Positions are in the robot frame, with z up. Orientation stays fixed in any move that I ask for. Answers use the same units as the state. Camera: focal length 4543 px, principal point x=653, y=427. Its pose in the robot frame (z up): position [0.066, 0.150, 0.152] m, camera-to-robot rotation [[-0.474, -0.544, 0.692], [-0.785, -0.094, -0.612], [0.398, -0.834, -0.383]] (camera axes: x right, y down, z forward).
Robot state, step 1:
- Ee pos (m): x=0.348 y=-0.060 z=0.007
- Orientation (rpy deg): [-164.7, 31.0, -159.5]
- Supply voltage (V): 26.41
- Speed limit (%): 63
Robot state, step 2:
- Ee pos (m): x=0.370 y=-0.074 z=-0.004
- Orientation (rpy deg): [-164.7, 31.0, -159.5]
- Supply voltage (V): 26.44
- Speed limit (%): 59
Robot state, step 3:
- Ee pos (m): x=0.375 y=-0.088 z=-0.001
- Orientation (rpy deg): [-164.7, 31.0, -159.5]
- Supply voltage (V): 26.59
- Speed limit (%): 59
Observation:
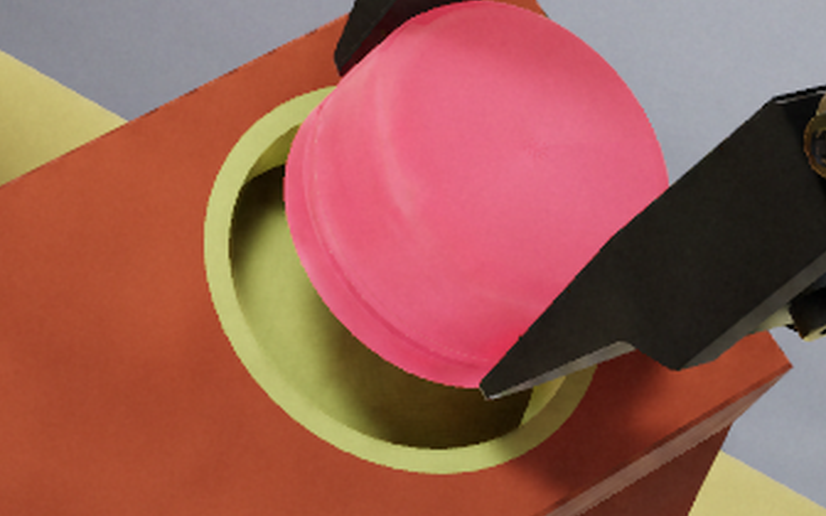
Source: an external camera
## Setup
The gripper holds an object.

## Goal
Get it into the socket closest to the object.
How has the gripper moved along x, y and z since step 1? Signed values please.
x=0.027 y=-0.028 z=-0.008
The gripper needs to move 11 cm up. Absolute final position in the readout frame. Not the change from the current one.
x=0.375 y=-0.088 z=0.109
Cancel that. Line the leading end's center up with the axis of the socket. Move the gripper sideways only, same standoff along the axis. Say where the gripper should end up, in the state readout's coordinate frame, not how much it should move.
x=0.373 y=-0.087 z=-0.002
